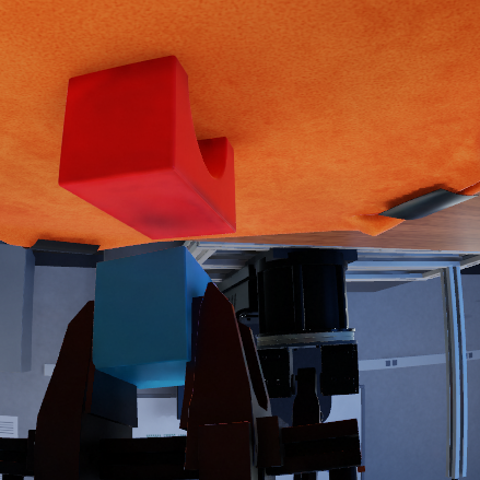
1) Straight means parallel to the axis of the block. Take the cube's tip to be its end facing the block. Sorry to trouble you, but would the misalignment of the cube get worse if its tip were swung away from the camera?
Yes
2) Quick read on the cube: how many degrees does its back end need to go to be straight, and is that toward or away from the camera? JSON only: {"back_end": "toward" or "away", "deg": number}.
{"back_end": "away", "deg": 14.2}
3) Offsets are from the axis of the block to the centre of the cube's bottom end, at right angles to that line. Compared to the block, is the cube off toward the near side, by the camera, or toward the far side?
Toward the far side, 11.1 mm.
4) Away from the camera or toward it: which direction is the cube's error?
Away from the camera.
